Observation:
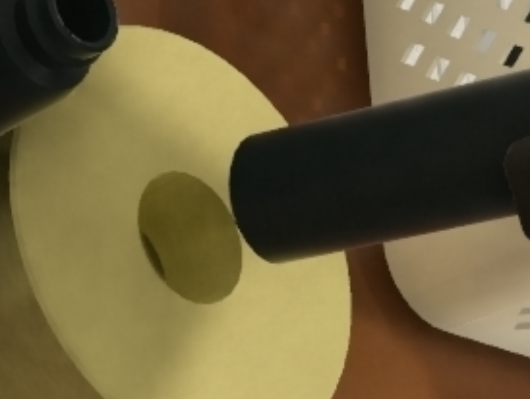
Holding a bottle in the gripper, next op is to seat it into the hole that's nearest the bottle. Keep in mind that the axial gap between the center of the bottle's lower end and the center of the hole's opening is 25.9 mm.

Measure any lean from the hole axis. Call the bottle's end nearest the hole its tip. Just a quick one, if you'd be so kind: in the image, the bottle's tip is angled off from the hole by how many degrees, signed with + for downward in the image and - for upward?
-11.2°
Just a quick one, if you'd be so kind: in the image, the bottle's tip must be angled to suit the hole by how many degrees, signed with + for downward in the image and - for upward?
+11.2°
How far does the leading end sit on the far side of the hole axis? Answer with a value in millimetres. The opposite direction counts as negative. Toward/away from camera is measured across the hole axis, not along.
-11.4
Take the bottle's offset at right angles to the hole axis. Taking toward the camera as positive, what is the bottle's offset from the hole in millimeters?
11.4 mm
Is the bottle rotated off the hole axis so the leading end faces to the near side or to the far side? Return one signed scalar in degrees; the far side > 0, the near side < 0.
-6.1
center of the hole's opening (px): (190, 237)
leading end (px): (263, 199)
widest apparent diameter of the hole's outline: 141 px
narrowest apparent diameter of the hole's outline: 94 px
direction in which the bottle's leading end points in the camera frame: [-0.81, 0.18, 0.56]
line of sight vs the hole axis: 48.0 deg
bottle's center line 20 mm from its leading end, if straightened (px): (363, 151)
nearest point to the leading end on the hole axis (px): (310, 178)
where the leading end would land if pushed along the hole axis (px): (143, 258)
